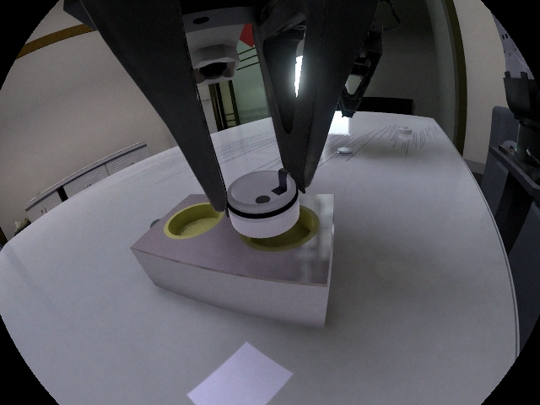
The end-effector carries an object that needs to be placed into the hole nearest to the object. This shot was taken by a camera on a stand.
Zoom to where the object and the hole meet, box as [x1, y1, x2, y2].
[190, 150, 350, 310]
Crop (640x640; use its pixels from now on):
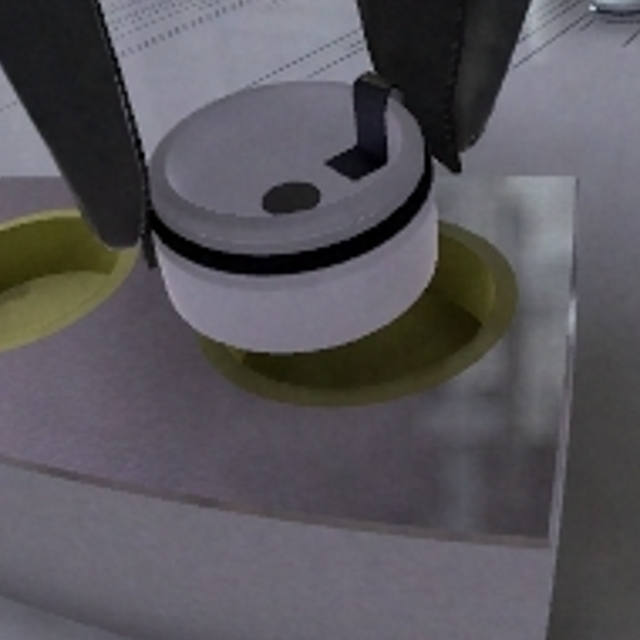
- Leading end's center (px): (300, 256)
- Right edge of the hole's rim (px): (489, 270)
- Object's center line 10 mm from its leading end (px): (286, 172)
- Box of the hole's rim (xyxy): [219, 224, 494, 389]
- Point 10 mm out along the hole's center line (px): (341, 209)
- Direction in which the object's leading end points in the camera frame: [0.11, 0.80, 0.59]
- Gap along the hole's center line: 5 mm
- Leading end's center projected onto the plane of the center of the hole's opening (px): (308, 297)
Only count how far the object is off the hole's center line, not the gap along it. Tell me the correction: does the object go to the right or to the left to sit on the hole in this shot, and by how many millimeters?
To the right, 5 millimeters
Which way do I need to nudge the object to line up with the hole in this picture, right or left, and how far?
Right, 5 mm
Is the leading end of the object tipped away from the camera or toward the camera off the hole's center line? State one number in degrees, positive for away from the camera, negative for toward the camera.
8
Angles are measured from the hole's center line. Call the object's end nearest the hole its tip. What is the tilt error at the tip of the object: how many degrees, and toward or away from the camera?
8° away from the camera
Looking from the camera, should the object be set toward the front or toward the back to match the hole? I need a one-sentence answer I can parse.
It should be set toward the front.
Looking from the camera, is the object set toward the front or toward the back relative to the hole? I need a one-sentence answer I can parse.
It is set toward the back.
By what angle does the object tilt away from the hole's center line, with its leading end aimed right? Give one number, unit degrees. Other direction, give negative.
-1
